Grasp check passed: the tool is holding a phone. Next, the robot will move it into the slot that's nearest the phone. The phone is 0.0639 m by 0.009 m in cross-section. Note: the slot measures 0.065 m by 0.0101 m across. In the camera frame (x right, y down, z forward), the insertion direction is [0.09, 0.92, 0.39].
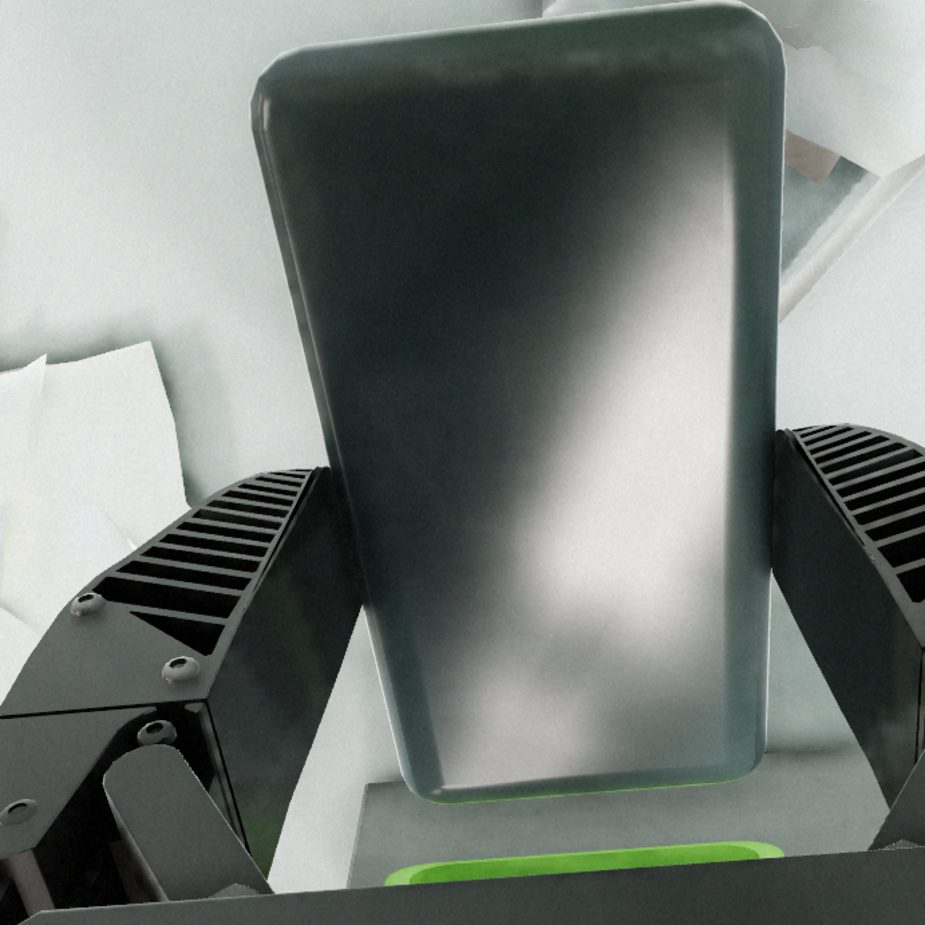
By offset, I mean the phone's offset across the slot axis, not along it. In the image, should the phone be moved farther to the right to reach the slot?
No

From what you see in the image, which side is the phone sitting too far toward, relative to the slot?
The right

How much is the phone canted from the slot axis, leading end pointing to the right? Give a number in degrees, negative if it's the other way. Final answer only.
1

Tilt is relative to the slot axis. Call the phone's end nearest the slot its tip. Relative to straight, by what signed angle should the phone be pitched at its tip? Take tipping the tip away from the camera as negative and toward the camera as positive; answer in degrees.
+11°

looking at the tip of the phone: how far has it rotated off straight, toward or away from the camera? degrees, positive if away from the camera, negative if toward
+11°

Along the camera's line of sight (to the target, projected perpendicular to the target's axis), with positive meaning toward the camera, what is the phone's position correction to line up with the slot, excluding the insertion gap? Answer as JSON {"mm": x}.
{"mm": 2.5}

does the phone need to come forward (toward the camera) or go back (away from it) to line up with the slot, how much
forward, 2.5 mm

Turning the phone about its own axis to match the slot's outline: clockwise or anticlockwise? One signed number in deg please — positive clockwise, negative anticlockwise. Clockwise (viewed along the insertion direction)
-1

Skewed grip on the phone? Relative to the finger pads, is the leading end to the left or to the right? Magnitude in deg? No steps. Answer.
0°

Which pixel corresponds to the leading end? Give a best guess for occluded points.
(585, 784)

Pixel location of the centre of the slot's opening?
(583, 873)

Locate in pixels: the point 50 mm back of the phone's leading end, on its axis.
(563, 567)

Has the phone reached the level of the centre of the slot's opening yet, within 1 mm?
no

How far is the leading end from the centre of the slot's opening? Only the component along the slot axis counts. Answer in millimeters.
18.0 mm
